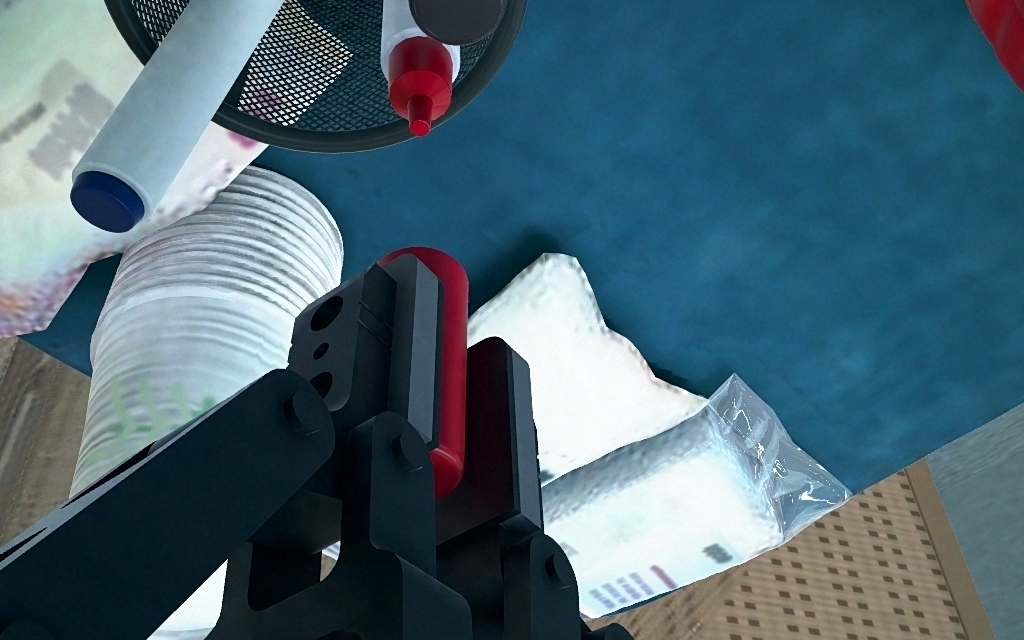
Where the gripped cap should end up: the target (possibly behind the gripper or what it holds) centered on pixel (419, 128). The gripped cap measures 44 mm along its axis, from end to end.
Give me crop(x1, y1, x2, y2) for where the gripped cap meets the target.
crop(270, 10, 620, 360)
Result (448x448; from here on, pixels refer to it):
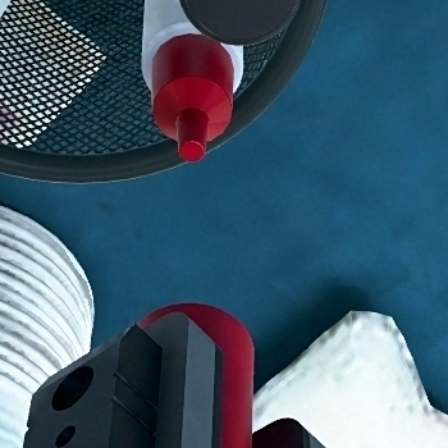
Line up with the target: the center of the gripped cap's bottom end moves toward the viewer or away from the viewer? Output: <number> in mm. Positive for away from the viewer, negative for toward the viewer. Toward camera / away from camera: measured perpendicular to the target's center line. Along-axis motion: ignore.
-10.9
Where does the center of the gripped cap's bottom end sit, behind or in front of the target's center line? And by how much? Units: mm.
10.9 mm behind
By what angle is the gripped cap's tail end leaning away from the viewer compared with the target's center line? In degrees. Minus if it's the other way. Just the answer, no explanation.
-1
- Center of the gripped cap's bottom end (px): (190, 351)
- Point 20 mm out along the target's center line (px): (188, 230)
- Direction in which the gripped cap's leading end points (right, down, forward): [-0.05, -0.67, 0.74]
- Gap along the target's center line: 33.0 mm
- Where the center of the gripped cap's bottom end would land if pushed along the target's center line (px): (196, 212)
